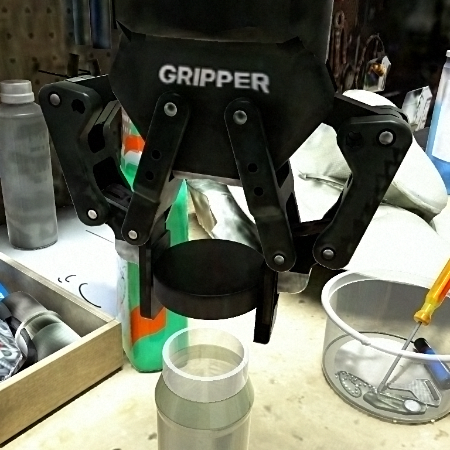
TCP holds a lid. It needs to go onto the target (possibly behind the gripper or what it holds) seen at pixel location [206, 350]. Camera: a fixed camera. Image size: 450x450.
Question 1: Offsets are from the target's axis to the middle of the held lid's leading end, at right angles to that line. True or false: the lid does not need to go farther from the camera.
True

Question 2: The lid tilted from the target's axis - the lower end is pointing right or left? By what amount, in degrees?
Right, 1.4°
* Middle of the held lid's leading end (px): (210, 286)
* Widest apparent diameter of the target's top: 86 px
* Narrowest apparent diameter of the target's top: 55 px
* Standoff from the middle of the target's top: 33 mm
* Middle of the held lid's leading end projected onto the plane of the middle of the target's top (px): (208, 347)
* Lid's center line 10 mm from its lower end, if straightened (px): (211, 266)
